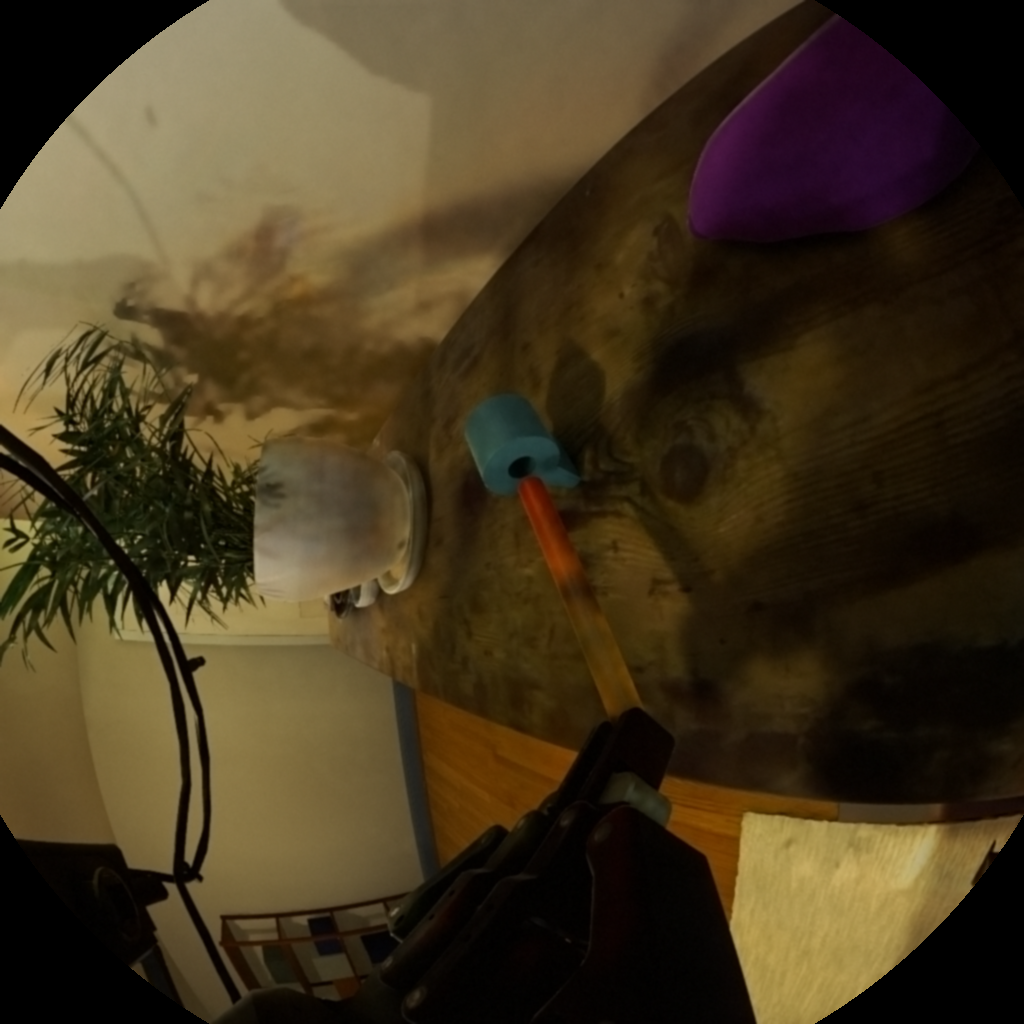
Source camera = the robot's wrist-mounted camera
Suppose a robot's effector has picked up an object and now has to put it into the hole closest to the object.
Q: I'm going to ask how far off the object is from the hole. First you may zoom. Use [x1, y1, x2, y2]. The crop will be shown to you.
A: [460, 440, 610, 590]
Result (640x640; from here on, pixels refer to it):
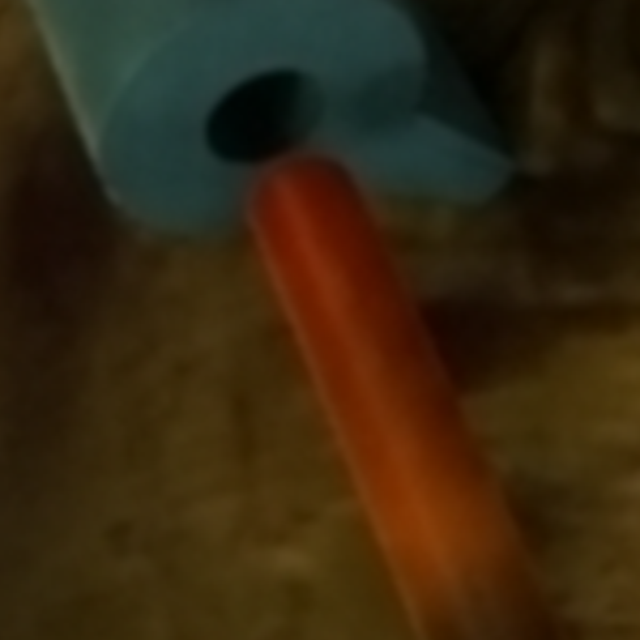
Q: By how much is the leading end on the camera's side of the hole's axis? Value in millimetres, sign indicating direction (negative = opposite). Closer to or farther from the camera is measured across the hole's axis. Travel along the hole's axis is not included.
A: -3.2
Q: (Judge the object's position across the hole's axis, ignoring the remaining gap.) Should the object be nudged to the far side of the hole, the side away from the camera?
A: No
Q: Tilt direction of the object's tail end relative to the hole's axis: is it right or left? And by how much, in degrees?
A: left, 2 degrees
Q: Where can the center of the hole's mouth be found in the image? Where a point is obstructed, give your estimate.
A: (266, 117)
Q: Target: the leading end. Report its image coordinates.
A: (295, 181)
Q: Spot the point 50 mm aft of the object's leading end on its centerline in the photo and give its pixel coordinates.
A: (466, 576)
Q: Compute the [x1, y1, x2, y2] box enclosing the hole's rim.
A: [204, 69, 327, 164]
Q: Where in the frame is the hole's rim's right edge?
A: (325, 88)
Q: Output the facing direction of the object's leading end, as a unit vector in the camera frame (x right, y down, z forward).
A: [-0.29, -0.76, 0.59]
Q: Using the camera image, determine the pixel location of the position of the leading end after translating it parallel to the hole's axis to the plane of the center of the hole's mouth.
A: (272, 135)
